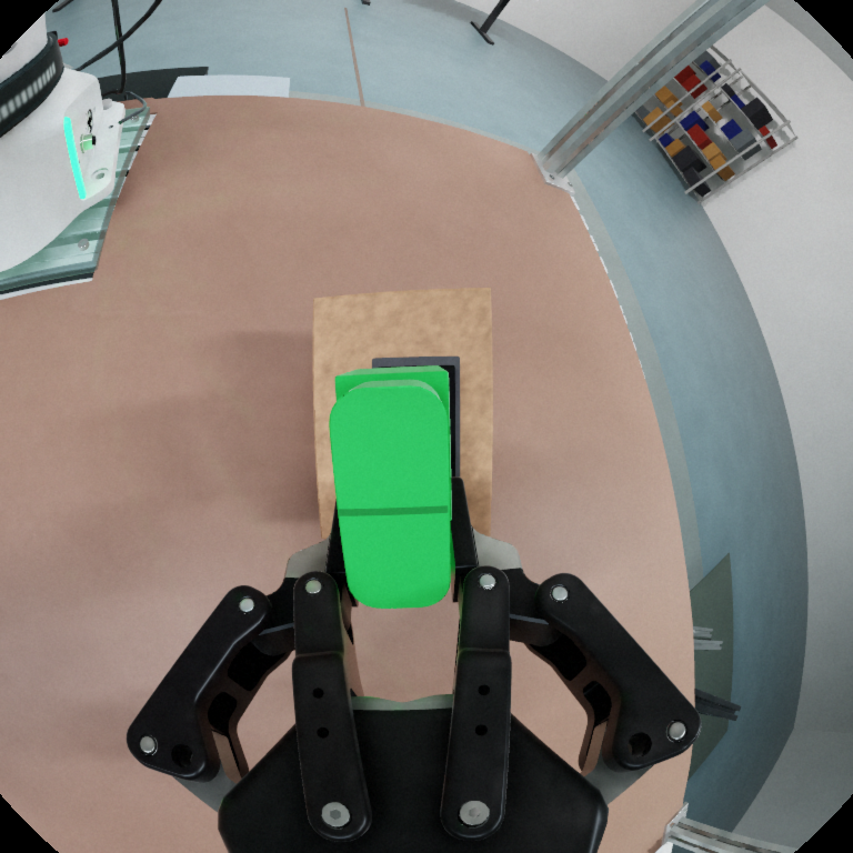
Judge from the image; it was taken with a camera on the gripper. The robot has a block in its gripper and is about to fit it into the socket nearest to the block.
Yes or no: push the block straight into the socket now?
No. Tilt the block's back end 9.9° to the left and 5.5° toward the top of the picture, pivoting on its leading end. Then push it straight in.
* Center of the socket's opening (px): (415, 440)
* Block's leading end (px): (401, 451)
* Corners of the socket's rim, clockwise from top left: (376, 366), (455, 365), (455, 512), (379, 509)
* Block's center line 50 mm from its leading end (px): (394, 501)
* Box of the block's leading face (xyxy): [354, 365, 444, 527]
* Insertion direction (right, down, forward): [0.14, -0.10, 0.98]
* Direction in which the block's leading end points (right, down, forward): [-0.03, -0.19, 0.98]

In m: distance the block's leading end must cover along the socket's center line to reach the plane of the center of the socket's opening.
Can't tell exactly when looking along the axis: probably 0.024 to 0.043 m. A look from the side would help.
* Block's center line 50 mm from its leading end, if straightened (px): (360, 482)
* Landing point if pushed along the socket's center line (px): (415, 439)
